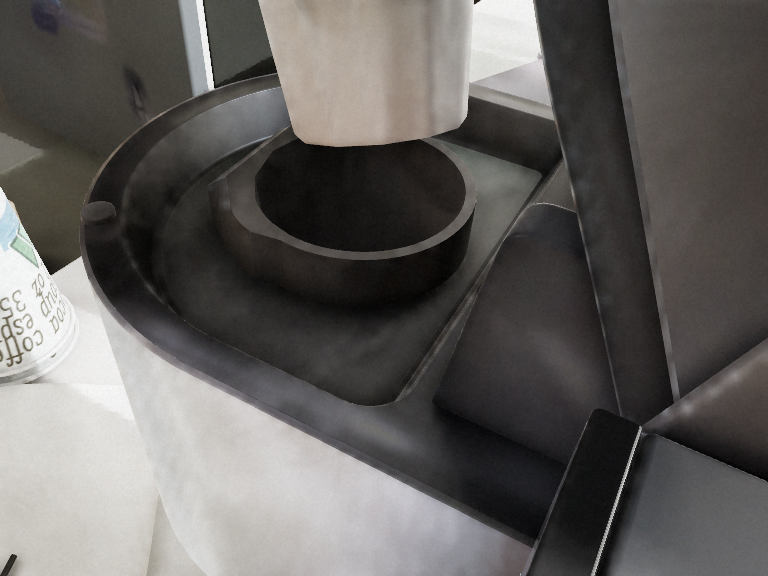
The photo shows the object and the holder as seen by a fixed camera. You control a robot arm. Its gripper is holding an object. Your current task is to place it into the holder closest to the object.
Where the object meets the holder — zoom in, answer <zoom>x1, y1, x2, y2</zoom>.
<zoom>140, 0, 530, 390</zoom>
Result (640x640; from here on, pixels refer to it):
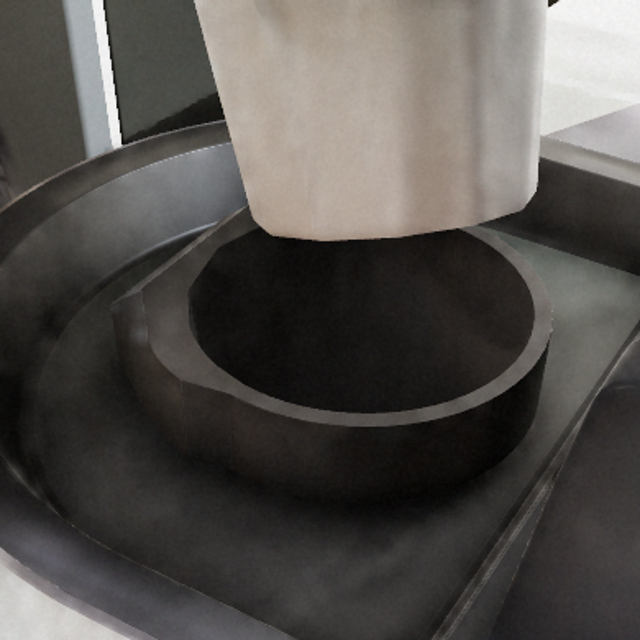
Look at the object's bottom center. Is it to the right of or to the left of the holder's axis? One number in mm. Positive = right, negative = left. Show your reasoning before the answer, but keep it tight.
Bottom at [395, 211], holder at [362, 301]
Gap along the axis ≈ 9.2 mm
Pushed straight in, it lands at [392, 270]
Its miss has a component of 28.7 px right
Scale that way ≈ 7.36 px/mm
Offset = 28.7 / 7.36 = 3.9 mm
=> +3.9
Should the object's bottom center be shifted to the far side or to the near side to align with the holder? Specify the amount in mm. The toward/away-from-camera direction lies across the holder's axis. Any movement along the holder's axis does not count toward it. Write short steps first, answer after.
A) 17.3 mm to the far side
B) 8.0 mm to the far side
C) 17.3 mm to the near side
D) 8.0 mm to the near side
Bottom at [395, 211], holder at [362, 301]
Gap along the axis ≈ 9.2 mm
Pushed straight in, it lands at [392, 270]
Its miss has a component of 32.9 px to the far side
Scale that way ≈ 4.12 px/mm
Offset = 32.9 / 4.12 = 8.0 mm
=> D
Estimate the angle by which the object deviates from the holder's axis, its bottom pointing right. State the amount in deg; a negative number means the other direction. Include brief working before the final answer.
Bottom at [395, 211]
20 mm back along its center line: [380, 51]
If it were straight, that would be at [403, 64]
The difference has a component of 23.3 px left
At about 8.1 px/mm, that's 23.3 / 8.1 = 2.9 mm
Its rear end leans asin(2.9 / 20) = 8° that way, so its bottom points right
=> +8
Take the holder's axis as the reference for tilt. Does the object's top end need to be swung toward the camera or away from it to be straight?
The top end needs to be swung toward the camera.
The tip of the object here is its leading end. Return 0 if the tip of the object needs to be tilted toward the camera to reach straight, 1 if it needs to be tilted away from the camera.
1
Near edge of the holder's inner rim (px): [355, 412]
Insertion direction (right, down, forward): [-0.05, 0.73, 0.68]
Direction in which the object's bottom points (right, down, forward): [0.09, 0.91, 0.39]
